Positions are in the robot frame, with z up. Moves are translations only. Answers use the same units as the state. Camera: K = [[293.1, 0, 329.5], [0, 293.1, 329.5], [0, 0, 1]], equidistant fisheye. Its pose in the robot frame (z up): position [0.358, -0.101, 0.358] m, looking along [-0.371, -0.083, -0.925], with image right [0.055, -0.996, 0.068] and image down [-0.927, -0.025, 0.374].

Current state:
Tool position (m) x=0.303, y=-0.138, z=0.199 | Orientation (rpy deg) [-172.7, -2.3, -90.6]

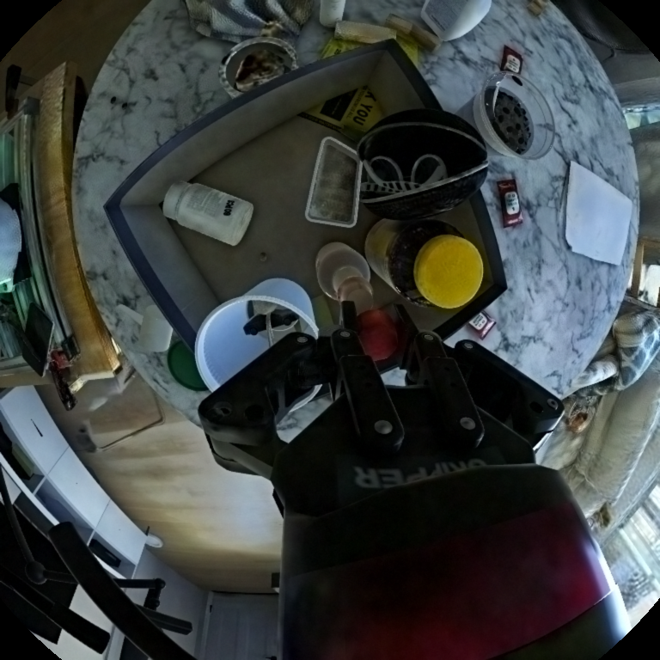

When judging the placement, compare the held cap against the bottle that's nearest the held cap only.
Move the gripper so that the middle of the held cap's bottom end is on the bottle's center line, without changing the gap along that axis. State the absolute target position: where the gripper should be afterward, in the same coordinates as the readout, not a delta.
x=0.309, y=-0.135, z=0.199
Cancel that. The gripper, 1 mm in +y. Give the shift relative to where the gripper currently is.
x=0.000, y=0.001, z=0.000
